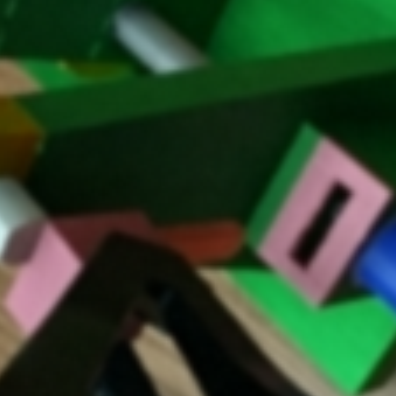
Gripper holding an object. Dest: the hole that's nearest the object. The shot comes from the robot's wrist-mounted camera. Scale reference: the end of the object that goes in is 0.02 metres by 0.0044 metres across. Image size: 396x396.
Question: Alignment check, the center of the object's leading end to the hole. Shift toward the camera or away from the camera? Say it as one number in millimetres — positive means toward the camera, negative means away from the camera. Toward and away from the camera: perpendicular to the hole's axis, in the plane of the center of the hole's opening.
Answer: +2.5
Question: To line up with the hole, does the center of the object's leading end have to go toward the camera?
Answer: Yes
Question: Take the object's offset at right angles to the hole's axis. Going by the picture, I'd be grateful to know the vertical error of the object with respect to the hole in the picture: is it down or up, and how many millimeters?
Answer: Down, 5.4 mm
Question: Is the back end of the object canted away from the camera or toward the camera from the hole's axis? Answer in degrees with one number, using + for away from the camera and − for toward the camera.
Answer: +1
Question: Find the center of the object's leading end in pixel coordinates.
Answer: [223, 264]
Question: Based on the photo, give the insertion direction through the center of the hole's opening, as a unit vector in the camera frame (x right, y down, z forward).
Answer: [0.71, -0.07, 0.70]
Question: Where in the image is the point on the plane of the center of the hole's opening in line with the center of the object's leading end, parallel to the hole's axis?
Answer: [313, 250]
